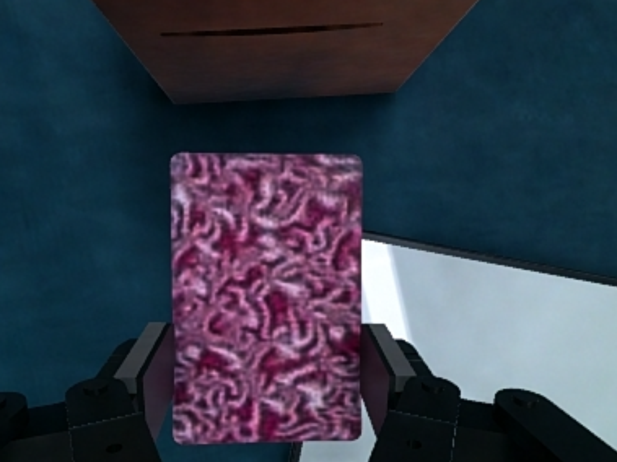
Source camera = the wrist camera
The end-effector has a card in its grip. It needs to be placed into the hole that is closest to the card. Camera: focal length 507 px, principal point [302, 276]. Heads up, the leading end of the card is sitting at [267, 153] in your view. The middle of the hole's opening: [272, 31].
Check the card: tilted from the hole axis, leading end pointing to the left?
No

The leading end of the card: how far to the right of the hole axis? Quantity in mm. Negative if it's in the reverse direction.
-4.1

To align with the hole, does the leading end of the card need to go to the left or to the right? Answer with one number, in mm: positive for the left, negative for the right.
-4.1

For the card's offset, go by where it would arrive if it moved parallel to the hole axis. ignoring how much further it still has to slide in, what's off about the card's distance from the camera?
it's too far

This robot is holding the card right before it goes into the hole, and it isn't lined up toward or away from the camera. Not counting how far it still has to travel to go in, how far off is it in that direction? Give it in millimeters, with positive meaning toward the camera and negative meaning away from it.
-10.4 mm

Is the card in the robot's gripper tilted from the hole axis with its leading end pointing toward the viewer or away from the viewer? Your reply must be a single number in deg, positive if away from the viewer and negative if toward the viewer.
+4

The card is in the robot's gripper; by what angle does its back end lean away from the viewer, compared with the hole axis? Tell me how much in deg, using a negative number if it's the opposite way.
-4
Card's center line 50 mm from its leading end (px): [268, 319]
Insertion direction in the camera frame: [-0.07, -0.99, -0.10]
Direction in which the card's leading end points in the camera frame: [0.00, -1.00, -0.03]
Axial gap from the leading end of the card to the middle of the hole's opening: 31.2 mm
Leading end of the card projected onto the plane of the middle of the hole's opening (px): [259, 45]
